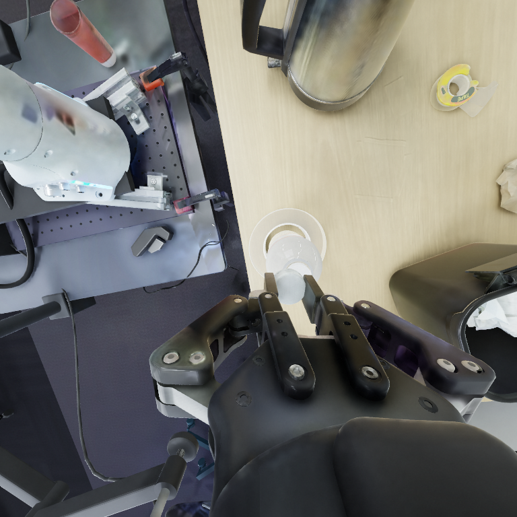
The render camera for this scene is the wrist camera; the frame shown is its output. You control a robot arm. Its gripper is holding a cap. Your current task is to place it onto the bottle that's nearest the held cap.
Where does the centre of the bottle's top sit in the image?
(298, 276)

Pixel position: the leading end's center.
(287, 284)

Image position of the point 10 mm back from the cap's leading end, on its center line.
(289, 289)

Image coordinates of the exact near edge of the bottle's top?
(295, 265)

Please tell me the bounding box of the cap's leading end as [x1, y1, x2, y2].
[270, 268, 304, 299]

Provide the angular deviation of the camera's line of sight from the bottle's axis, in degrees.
17

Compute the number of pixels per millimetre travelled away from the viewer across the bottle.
1.1

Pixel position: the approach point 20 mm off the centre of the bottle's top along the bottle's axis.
(301, 283)

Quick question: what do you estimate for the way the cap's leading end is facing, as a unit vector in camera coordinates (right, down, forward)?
[-0.01, -0.27, 0.96]

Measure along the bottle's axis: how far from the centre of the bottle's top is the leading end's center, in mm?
Unclear at this size: roughly 0 to 17 mm. A closer look would help.

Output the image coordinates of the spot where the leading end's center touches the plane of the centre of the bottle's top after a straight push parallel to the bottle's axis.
(286, 279)

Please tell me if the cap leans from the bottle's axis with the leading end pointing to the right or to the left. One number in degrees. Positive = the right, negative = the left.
-3
